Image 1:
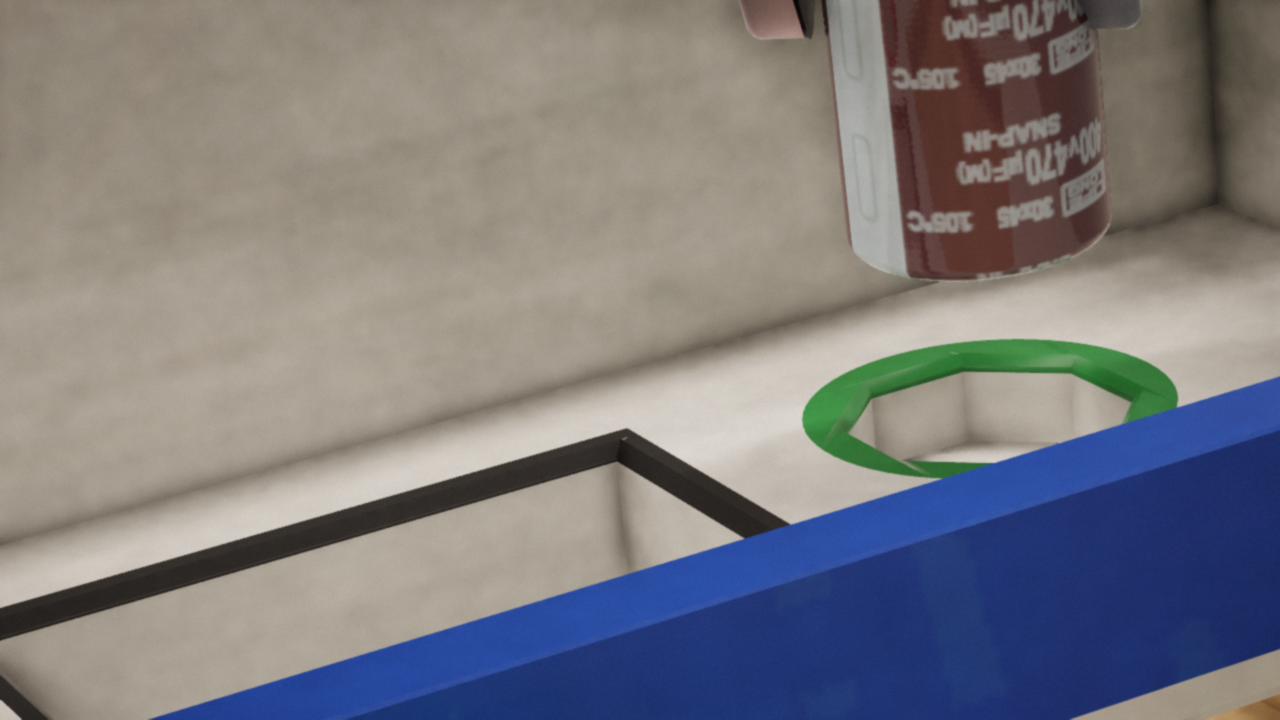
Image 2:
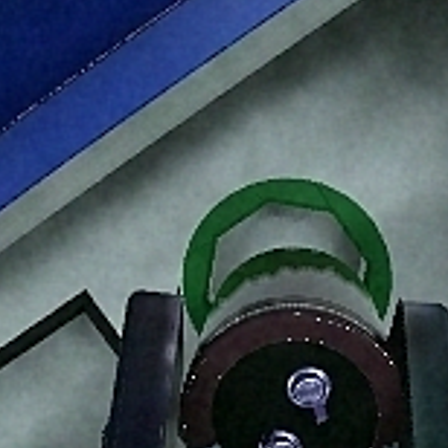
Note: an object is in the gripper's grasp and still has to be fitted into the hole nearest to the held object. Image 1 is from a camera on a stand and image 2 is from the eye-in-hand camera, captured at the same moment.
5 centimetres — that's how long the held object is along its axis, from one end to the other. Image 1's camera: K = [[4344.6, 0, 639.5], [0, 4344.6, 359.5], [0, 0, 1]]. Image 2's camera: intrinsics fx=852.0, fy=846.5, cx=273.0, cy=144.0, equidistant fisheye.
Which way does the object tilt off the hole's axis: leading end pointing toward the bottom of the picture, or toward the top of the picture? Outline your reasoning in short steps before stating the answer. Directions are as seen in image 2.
Leading end at (292, 326)
50 mm back along its center line: (294, 432)
If it were straight, that would be at (304, 418)
The difference has a component of 13.7 px toward the bottom of the picture
At about 7.24 px/mm, that's 13.7 / 7.24 = 1.9 mm
Its tail end leans asin(1.9 / 50) = 2° that way, so its leading end points toward the top of the picture
So: up
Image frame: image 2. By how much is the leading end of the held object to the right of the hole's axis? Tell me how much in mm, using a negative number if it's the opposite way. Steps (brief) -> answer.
Leading end at (292, 326), hole at (286, 282)
Gap along the axis ≈ 22.6 mm
Pushed straight in, it lands at (289, 300)
Its miss has a component of 2.9 px right
Scale that way ≈ 4.79 px/mm
Offset = 2.9 / 4.79 = 0.6 mm
So: +0.6
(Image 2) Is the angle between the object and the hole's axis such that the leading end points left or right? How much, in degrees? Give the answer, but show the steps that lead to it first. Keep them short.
Leading end at (292, 326)
50 mm back along its center line: (294, 432)
If it were straight, that would be at (304, 418)
The difference has a component of 9.6 px left
At about 7.92 px/mm, that's 9.6 / 7.92 = 1.2 mm
Its tail end leans asin(1.2 / 50) = 1° that way, so its leading end points right
So: right, 1°
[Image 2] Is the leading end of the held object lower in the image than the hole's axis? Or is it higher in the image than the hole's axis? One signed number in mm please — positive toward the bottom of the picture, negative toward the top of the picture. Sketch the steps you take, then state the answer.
Leading end at (292, 326), hole at (286, 282)
Gap along the axis ≈ 22.6 mm
Pushed straight in, it lands at (289, 300)
Its miss has a component of 18.4 px toward the bottom of the picture
Scale that way ≈ 4.64 px/mm
Offset = 18.4 / 4.64 = 4.0 mm
So: +4.0
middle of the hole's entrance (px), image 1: (988, 406)
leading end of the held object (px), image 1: (980, 235)
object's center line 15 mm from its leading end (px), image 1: (968, 112)
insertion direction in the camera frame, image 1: [0.09, 0.93, 0.35]
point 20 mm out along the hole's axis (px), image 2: (289, 302)
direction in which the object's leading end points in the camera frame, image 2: [0.02, -0.06, 1.00]
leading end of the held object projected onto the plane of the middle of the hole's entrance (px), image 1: (992, 418)
